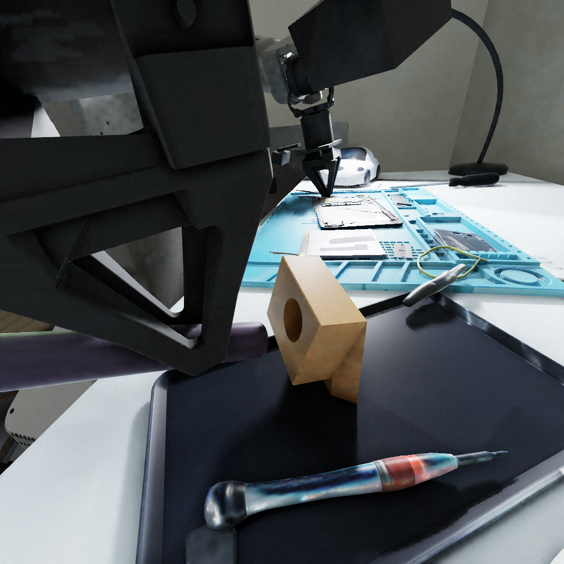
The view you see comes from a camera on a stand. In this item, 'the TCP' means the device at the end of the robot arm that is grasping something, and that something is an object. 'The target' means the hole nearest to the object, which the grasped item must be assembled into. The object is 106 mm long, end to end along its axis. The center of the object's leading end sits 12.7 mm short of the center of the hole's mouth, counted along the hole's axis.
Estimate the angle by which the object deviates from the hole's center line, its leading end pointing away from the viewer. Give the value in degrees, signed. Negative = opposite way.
10.1
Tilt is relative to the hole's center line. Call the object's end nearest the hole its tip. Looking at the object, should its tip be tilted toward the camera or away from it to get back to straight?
toward
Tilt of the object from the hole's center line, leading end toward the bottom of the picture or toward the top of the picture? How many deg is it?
down, 1.0°
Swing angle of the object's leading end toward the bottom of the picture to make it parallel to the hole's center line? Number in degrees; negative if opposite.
-1.0
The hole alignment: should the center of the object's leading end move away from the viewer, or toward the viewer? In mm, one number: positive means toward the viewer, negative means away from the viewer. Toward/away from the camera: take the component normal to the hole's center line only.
11.5
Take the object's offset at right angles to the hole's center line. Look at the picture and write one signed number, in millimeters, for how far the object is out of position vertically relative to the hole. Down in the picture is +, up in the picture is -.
+7.5 mm
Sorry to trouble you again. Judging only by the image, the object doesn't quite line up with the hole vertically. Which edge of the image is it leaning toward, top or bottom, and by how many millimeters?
Bottom, 7.5 mm
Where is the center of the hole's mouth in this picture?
[292, 320]
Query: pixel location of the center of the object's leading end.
[260, 339]
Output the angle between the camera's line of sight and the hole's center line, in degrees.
65.9°
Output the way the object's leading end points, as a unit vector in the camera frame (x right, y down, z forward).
[0.85, 0.04, 0.53]
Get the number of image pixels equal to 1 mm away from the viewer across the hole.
0.9
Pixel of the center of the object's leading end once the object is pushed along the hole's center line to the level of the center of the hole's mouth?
[284, 337]
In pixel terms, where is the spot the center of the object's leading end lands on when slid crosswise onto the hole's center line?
[266, 322]
